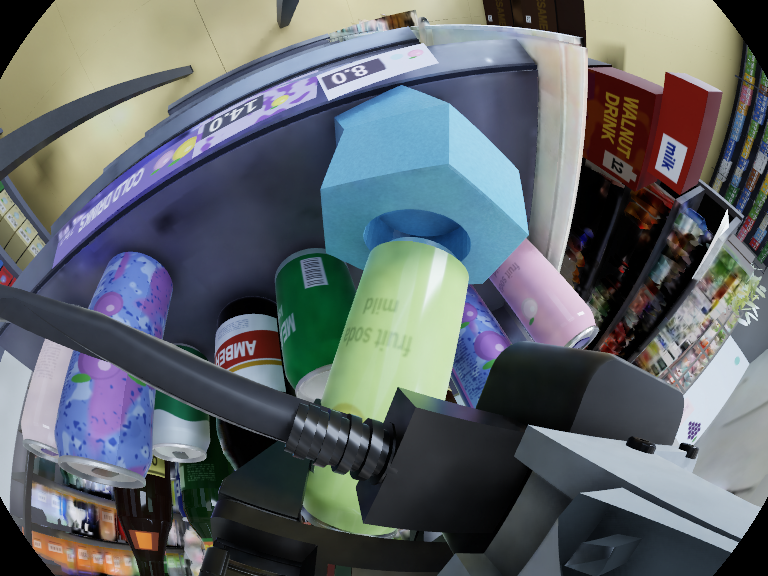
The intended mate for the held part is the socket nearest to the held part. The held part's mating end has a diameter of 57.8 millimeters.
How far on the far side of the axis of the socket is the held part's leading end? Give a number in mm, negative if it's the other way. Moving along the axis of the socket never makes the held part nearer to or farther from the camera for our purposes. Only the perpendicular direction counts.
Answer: 10.7
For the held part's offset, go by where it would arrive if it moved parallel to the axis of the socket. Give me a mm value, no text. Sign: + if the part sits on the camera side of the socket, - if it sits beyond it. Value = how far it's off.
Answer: -10.7
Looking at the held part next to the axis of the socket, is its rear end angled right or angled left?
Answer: Left
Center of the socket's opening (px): (416,244)
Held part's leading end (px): (420,259)
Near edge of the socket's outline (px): (419,209)
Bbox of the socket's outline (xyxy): [363, 209, 471, 270]
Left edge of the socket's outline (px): (363,238)
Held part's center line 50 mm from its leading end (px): (399,341)
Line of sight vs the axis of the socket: 57°
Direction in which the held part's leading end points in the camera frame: [0.26, -0.88, 0.40]
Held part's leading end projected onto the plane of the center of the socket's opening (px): (421,254)
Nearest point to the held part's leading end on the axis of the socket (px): (416,248)
